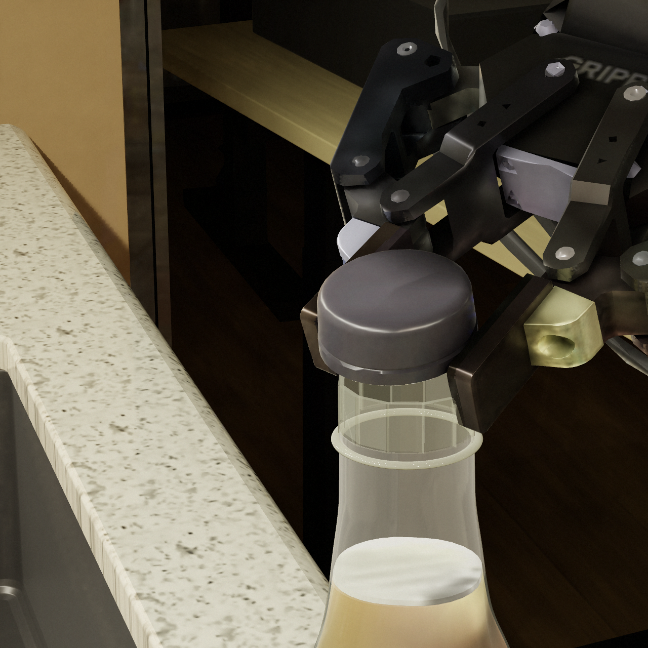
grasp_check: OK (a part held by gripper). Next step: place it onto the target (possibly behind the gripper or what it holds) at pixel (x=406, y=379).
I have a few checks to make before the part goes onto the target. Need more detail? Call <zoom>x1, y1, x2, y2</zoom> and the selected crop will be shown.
<zoom>240, 190, 560, 510</zoom>
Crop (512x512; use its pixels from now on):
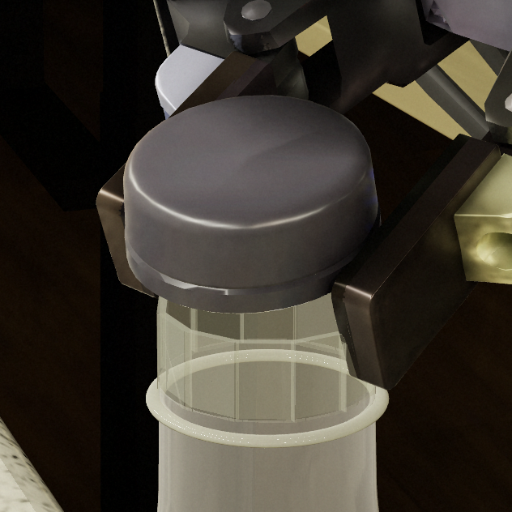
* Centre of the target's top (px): x=266, y=303
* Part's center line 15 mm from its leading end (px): x=247, y=159
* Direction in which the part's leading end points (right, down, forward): [0.09, 0.84, 0.54]
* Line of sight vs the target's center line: 69.3°
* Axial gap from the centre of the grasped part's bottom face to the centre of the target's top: 10 mm
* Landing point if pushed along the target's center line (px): x=254, y=300
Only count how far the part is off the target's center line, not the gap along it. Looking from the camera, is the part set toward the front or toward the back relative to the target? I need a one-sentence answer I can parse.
It is set toward the back.
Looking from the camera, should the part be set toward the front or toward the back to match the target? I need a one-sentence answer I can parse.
It should be set toward the front.
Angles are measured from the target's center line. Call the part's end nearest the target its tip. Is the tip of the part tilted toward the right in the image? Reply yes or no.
yes
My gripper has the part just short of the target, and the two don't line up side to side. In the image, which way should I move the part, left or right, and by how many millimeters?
Right, 2 mm
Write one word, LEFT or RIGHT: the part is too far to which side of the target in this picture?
LEFT
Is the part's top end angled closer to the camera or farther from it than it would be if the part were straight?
It's angled closer to the camera.
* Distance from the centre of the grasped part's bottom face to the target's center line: 2 mm
